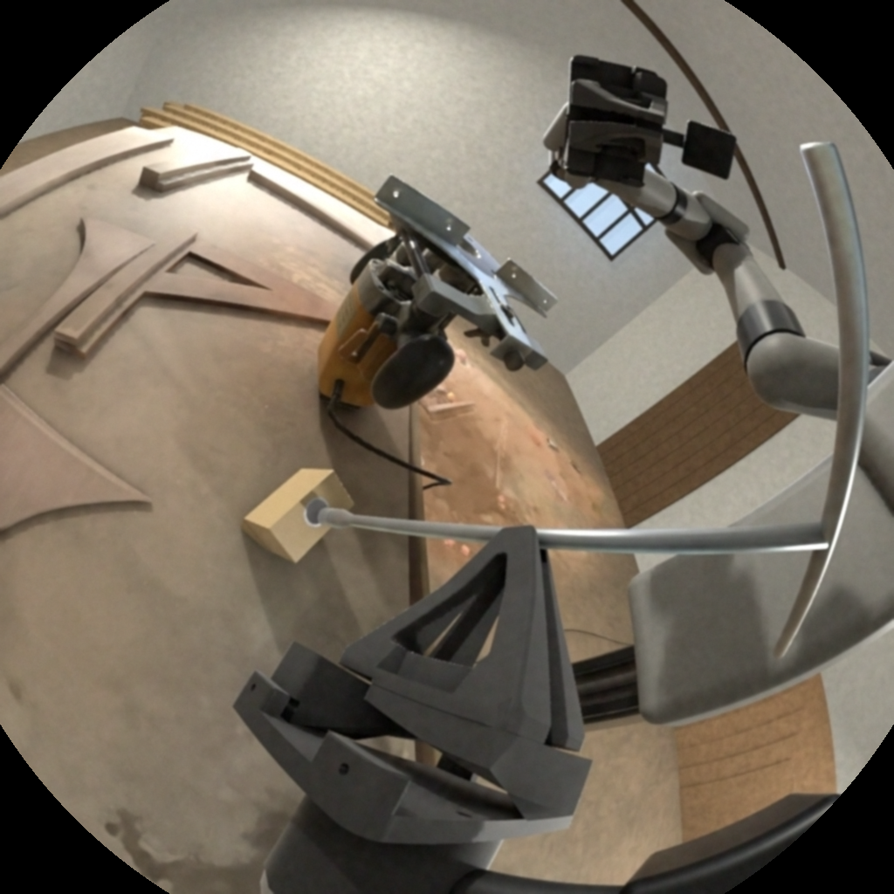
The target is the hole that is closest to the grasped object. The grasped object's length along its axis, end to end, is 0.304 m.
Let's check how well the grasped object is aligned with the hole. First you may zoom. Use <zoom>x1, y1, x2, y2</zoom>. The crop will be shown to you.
<zoom>290, 450, 390, 550</zoom>
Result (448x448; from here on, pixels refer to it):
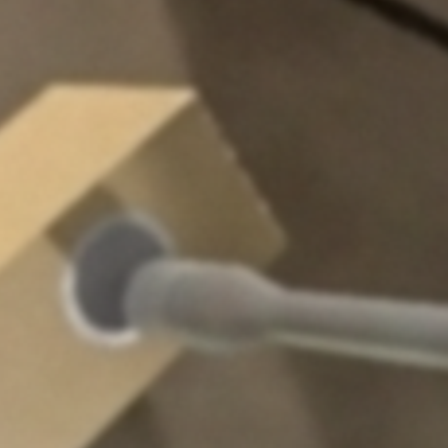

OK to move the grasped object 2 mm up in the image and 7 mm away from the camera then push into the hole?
No. That move goes the wrong way. Tilt the grasped object's rear end 3° down in the image and 9° away from the camera, pivoting on its leading end. Move the grasped object 2 mm up in the image and 7 mm toward the camera. Then push it straight in.
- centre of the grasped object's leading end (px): (158, 299)
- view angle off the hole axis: 31°
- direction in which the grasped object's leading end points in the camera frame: [-0.68, 0.13, 0.72]
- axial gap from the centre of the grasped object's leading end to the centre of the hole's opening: 2 mm
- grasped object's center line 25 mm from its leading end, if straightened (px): (235, 316)
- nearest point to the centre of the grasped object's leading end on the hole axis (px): (127, 279)
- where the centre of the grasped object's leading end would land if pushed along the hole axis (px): (151, 297)
